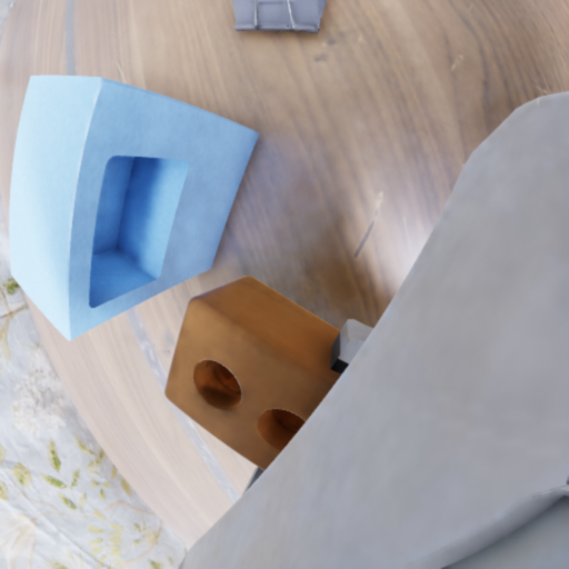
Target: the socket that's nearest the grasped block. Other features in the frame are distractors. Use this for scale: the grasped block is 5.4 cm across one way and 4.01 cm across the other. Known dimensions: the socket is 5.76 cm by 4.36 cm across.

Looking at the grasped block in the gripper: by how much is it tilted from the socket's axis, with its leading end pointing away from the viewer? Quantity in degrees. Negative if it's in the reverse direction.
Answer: 3
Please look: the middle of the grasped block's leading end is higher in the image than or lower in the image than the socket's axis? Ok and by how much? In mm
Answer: Lower, 21.3 mm
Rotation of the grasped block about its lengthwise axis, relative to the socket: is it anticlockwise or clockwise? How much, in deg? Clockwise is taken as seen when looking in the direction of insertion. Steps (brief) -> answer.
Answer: Across its leading end, its midline runs from (188, 374) to (220, 282)
Matched to the socket, that would run from (189, 373) to (219, 283)
So it's rolled about 2° clockwise
Answer: Clockwise, 2°
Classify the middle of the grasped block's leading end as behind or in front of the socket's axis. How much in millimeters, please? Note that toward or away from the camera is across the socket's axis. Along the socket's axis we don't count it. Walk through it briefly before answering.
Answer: Leading end at (202, 333), socket at (137, 230)
Gap along the axis ≈ 35.3 mm
Pushed straight in, it lands at (142, 294)
Its miss has a component of 37.4 px away from the viewer
Scale that way ≈ 1.32 px/mm
Offset = 37.4 / 1.32 = 28.3 mm
Answer: Behind, 28.3 mm
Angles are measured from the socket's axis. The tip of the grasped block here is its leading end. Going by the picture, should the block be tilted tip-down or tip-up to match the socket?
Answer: tip-down
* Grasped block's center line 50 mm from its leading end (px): (302, 402)
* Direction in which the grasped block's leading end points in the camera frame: [-0.83, -0.51, 0.22]
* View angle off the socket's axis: 51°
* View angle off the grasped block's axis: 69°
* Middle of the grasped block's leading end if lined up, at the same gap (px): (208, 271)
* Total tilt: 5°
